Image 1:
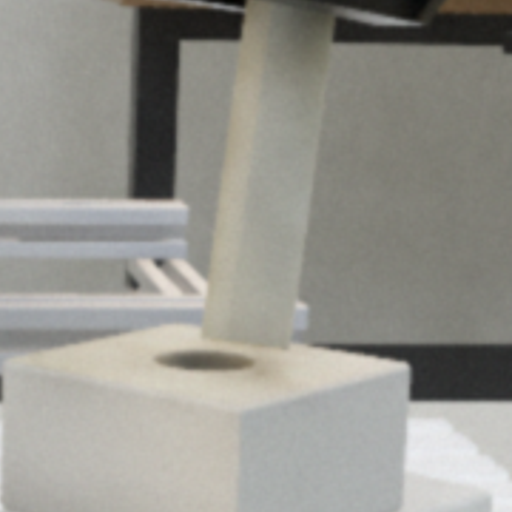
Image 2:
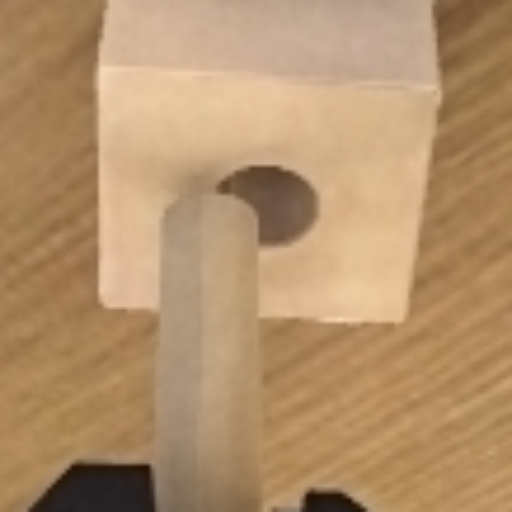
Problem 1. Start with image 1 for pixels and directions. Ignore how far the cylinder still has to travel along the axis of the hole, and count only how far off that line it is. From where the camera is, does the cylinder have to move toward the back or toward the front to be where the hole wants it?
back
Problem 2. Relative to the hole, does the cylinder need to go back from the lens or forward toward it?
Back from the lens, 3 mm.
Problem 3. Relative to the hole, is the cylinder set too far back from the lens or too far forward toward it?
Too far forward toward the lens, 3 mm.
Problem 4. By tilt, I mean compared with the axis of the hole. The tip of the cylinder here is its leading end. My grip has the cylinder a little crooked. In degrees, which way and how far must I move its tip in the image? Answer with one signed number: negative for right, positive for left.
-6°
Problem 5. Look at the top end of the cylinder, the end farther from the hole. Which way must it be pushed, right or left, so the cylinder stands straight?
Left
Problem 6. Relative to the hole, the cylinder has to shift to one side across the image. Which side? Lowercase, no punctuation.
left
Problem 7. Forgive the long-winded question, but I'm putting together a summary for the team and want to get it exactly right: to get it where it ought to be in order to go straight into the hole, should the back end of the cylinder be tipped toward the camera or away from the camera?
Toward
